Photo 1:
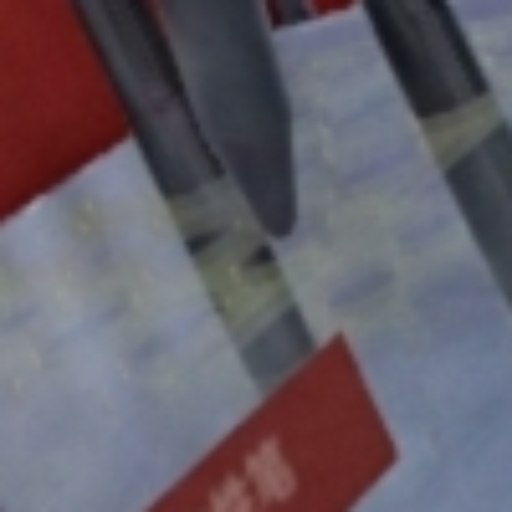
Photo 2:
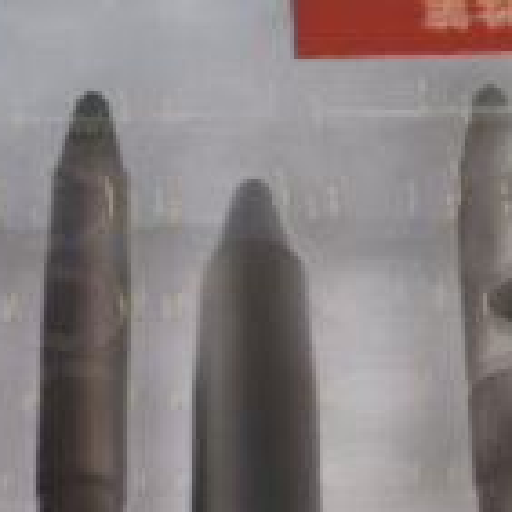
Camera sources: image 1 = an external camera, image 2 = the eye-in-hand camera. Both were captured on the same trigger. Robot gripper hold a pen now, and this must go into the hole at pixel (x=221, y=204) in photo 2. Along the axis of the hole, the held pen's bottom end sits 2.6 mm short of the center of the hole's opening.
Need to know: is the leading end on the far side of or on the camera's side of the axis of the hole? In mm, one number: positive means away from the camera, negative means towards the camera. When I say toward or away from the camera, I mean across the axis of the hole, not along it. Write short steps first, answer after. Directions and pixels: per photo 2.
Photo 2: leading end at [253, 188], hole at [221, 204]
Photo 1: leading end at [282, 233], hole at [280, 238]
Let g be the gap along the axis, d the offset away from photo 2's camera, and s the offset to the right in photo 2
s ≈ 3.2 mm
In photo 2 it looks -1.5 mm out along the axis: 0.76 g + 0.65 d - 0.01 s = -1.5
In photo 1 it looks 0.5 mm across the axis (right is positive): -0.59 d - 0.81 s = 0.5
Solving: g = 2.6 mm, d = -5.2 mm
Answer: -5.2
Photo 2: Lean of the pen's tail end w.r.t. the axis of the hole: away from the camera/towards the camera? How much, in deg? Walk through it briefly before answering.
If it were straight, the pen would be seen about 49° from end-on
It's seen about 39° from end-on
Its tail end leans 49 - 39 = 10° towards the camera, so its leading end points away from the camera
Answer: towards, 10 degrees
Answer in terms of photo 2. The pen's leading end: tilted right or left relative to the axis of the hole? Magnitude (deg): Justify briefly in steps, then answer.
Leading end at [253, 188]
30 mm back along its center line: [255, 419]
If it were straight, that would be at [262, 455]
The difference has a component of 6.2 px left
At about 11.59 px/mm, that's 6.2 / 11.59 = 0.5 mm
Its tail end leans asin(0.5 / 30) = 1° that way, so its leading end points right
Answer: right, 1 degree
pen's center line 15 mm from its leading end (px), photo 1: [243, 107]
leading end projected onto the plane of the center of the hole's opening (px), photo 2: [252, 167]
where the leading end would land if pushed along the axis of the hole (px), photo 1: [292, 254]
